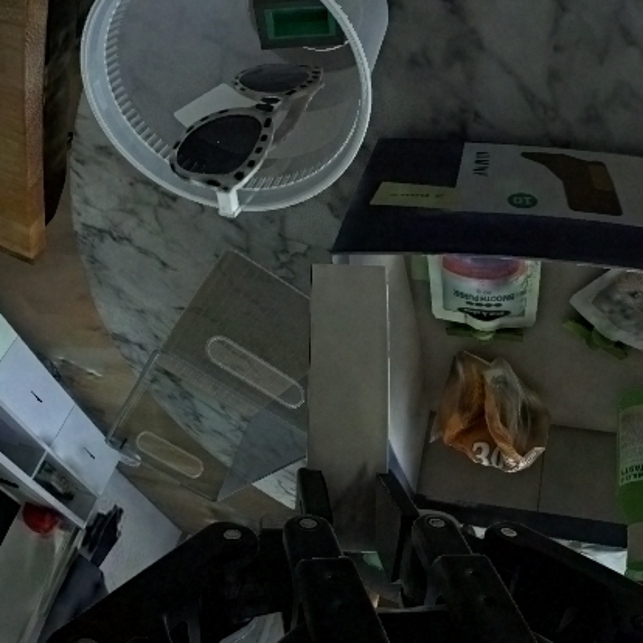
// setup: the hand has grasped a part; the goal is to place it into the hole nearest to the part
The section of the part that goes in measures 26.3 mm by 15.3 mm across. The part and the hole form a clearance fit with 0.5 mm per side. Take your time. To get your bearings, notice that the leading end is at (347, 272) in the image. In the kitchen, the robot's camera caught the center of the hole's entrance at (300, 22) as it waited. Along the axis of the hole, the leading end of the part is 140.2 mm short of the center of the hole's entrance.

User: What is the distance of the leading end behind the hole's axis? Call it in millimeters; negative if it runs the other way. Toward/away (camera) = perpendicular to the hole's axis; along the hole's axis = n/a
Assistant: 10.1
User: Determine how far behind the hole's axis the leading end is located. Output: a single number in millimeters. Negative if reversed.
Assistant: 10.1
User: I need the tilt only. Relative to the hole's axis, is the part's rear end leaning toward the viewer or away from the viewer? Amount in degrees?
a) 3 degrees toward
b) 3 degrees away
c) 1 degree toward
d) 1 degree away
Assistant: b
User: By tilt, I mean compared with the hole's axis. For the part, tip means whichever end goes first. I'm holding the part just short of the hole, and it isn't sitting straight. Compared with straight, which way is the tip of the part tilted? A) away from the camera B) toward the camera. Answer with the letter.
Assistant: B
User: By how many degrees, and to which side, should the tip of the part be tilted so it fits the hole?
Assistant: 3° to the left
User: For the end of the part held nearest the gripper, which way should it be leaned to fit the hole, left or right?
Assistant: right
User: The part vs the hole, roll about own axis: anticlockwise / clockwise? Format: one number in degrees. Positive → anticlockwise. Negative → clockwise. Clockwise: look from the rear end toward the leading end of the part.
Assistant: -3
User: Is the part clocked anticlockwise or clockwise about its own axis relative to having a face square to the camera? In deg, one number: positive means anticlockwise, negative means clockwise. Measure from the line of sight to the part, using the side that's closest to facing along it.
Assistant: -5
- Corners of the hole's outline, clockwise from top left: (270, 11), (328, 8), (330, 33), (274, 36)
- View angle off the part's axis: 66 degrees
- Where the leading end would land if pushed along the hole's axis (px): (321, 36)
